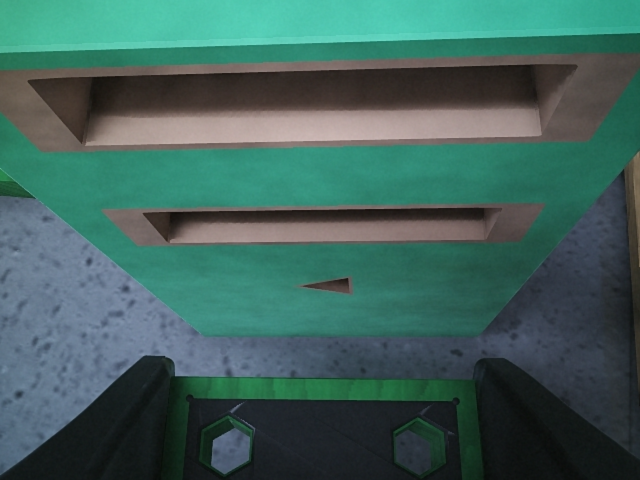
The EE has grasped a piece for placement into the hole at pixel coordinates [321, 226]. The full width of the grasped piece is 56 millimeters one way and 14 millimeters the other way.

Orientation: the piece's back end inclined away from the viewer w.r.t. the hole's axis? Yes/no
no
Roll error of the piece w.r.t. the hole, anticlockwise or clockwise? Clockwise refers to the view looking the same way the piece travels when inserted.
clockwise
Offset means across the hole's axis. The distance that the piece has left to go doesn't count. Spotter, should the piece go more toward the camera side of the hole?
Yes
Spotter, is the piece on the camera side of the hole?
No
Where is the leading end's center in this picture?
(322, 385)
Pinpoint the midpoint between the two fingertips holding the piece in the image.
(321, 393)
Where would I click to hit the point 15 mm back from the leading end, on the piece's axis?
(322, 467)
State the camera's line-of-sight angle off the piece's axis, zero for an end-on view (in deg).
78°
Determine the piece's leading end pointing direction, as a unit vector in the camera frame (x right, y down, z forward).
[0.01, -0.91, 0.41]
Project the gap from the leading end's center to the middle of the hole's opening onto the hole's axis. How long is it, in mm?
23.1 mm
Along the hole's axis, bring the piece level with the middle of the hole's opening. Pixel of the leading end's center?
(323, 270)
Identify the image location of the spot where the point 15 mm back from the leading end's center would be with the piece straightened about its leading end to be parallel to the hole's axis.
(321, 468)
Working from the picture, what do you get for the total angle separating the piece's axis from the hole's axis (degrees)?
5°
